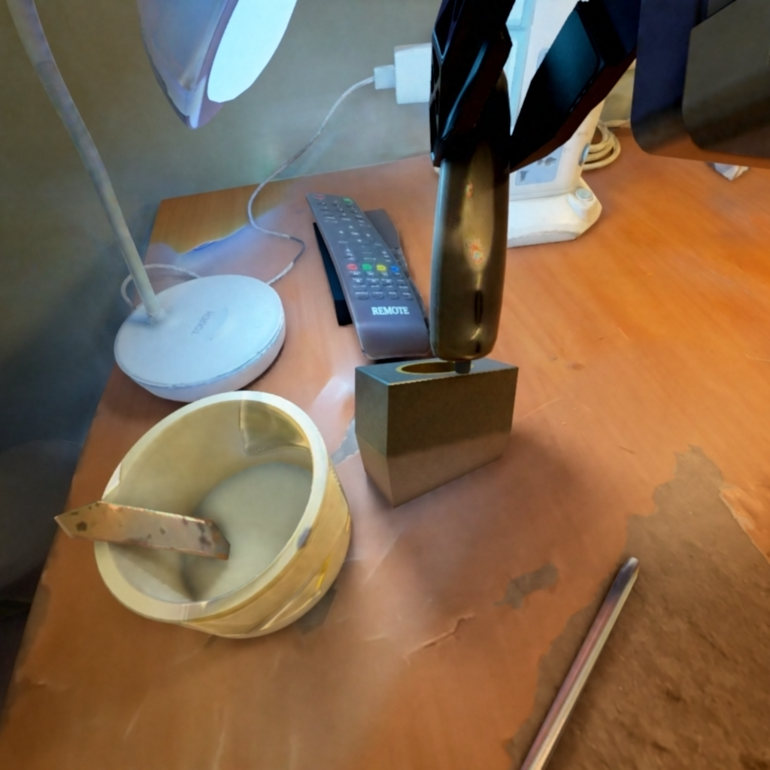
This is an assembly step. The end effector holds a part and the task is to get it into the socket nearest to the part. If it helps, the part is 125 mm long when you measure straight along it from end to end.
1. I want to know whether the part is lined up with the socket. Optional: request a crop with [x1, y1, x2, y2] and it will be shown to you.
[240, 0, 660, 420]
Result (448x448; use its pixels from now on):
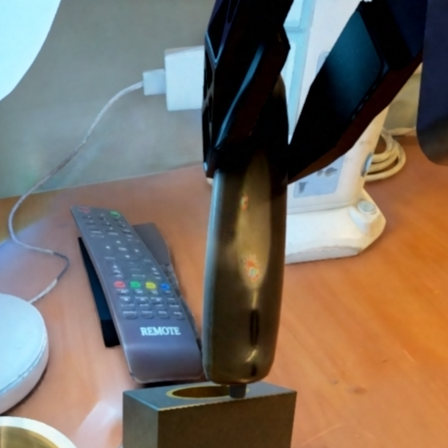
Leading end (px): (237,396)
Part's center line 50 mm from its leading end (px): (245,277)
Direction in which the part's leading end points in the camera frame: [-0.01, 0.95, 0.31]
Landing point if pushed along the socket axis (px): (236,400)
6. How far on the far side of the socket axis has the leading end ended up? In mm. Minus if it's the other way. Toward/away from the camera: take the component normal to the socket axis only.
-13.9
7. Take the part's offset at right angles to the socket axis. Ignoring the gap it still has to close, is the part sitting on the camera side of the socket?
Yes
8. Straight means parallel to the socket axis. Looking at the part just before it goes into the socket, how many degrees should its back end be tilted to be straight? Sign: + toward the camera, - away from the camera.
-1.6°
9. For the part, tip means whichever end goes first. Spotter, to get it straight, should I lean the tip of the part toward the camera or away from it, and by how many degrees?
Toward the camera, 1.6°
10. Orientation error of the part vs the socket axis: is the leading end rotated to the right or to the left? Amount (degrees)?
Right, 0.7°
